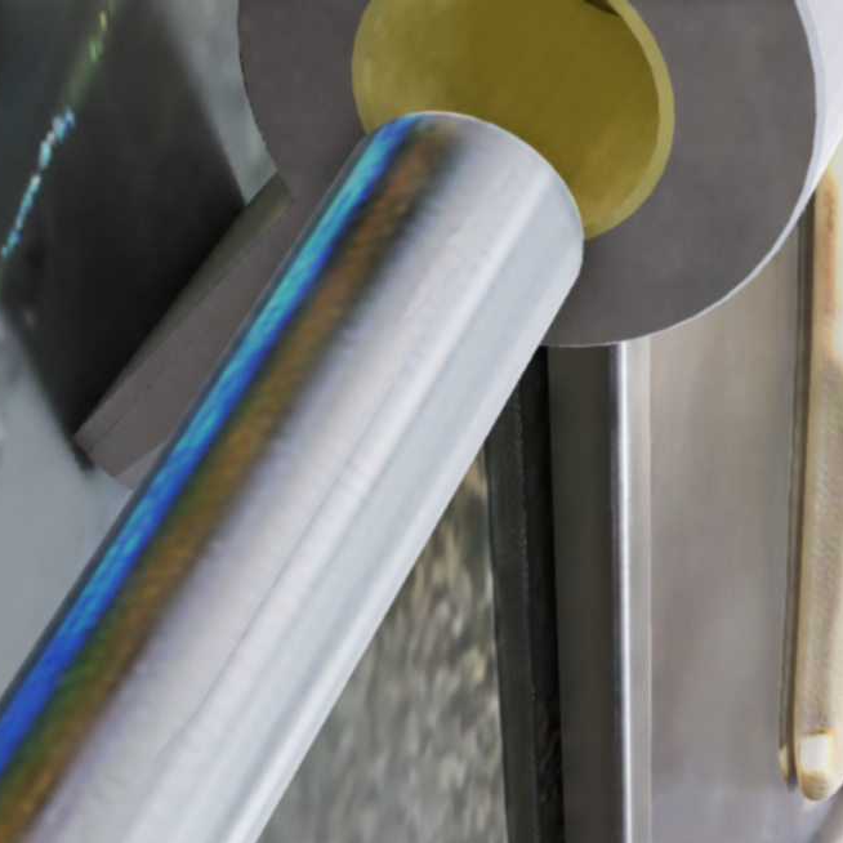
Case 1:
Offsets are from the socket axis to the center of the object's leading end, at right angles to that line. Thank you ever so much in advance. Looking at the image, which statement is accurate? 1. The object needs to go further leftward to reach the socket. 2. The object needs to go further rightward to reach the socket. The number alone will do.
1
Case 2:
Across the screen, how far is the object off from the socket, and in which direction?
3 mm to the right
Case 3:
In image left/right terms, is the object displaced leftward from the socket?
No
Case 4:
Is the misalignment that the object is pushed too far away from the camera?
Yes
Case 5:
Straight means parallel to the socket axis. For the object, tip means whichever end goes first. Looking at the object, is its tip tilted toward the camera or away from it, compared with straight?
toward
